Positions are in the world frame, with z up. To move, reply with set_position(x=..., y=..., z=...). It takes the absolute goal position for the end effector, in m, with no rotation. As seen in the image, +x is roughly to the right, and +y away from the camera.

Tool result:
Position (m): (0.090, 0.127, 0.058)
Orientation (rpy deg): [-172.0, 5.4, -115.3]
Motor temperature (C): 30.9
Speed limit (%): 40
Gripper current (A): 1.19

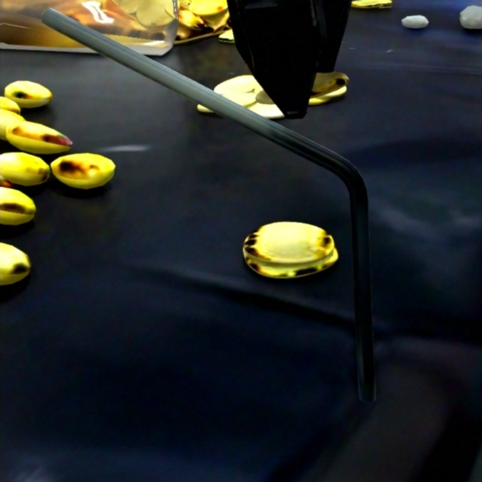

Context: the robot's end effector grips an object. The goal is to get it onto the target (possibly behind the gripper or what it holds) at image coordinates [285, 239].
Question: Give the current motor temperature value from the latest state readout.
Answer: 30.9 C
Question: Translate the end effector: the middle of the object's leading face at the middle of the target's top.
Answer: set_position(x=0.083, y=0.124, z=0.005)
